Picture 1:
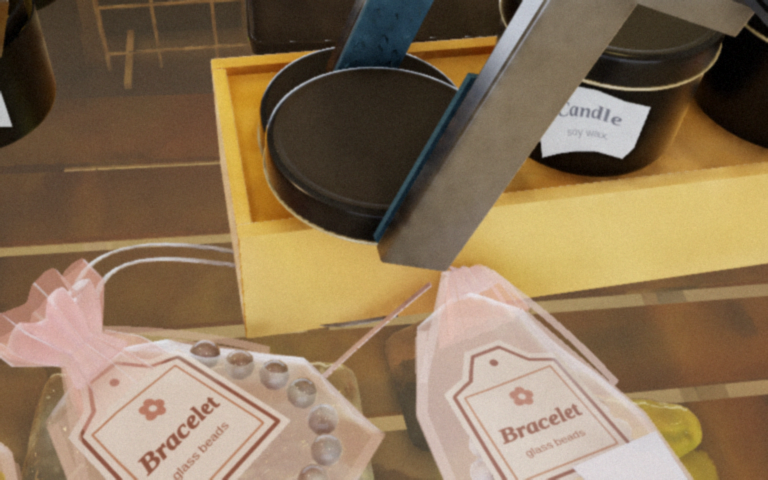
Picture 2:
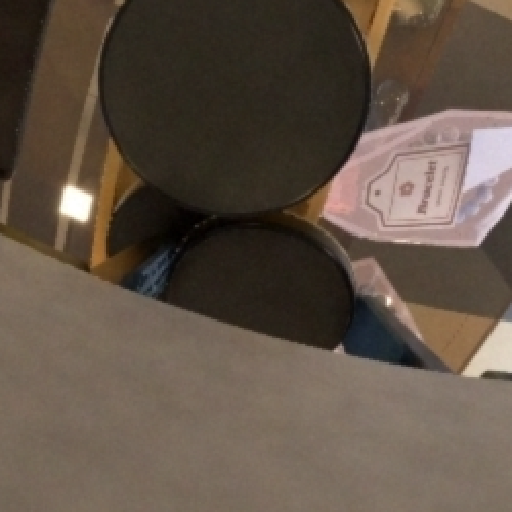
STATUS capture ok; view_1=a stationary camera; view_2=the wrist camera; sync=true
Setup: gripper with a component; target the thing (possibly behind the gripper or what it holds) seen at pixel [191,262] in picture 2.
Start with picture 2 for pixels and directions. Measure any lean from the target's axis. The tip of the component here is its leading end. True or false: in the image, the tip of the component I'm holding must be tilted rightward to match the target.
False
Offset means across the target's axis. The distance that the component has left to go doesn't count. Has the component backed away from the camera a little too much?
Yes
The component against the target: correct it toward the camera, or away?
toward the camera
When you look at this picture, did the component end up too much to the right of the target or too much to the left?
right
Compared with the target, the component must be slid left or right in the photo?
Left
